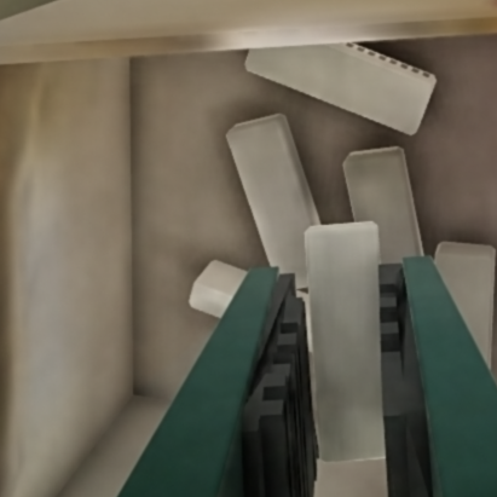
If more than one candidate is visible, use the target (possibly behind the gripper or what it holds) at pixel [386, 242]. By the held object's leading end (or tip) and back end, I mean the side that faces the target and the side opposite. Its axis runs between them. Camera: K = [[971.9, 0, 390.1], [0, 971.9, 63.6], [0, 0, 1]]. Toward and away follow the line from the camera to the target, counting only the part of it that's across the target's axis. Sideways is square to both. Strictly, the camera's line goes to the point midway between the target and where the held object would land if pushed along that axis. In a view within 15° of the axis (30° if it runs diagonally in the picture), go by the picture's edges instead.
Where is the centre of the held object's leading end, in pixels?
(350, 335)
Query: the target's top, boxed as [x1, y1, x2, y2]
[340, 154, 431, 327]
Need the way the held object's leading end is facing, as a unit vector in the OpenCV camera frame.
[-0.01, 0.12, 0.99]
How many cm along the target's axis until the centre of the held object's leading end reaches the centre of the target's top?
3.4 cm
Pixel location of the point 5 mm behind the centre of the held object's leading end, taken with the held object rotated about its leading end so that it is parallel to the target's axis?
(342, 353)
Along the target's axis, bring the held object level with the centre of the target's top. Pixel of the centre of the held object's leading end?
(391, 238)
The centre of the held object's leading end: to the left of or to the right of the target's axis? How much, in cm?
0.0 cm
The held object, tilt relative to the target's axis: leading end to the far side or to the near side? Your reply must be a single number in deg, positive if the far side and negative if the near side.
24
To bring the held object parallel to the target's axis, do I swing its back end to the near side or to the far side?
far side
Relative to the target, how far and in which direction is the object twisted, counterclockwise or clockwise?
It's twisted 5° clockwise.
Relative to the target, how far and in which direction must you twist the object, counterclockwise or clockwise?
Twist it 5° counterclockwise.
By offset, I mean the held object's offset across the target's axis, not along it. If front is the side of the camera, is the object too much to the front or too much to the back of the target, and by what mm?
Too much to the front, 1 mm.
